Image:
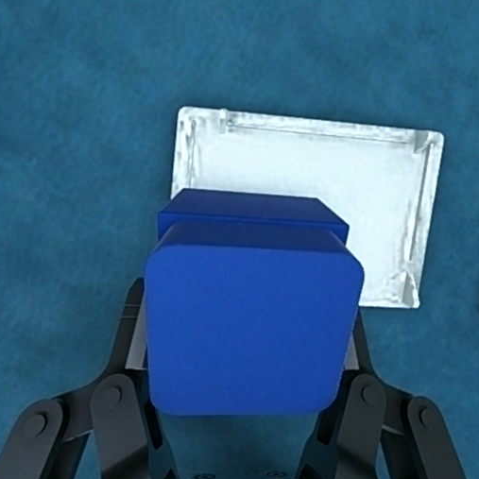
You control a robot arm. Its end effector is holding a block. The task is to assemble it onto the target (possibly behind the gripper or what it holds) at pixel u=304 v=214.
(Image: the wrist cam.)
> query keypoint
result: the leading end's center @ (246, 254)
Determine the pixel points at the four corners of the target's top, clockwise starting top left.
(170, 103), (445, 132), (417, 308), (163, 298)
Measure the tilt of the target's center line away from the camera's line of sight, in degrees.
16°
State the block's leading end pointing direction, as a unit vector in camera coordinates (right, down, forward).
[-0.08, -0.31, 0.95]
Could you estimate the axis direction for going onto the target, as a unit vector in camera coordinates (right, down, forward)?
[-0.08, -0.13, 0.99]
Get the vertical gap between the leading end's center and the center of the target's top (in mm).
12.0 mm
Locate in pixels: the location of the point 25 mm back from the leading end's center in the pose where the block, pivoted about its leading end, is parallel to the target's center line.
(248, 271)
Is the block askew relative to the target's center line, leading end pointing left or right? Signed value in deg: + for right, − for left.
0
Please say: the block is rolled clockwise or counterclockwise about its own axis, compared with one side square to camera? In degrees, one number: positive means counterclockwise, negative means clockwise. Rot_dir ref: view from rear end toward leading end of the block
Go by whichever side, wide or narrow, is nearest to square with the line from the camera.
-8
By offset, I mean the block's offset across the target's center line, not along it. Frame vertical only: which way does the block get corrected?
Toward the top
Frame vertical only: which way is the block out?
Toward the bottom
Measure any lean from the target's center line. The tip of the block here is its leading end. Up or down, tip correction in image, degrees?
Down 11°
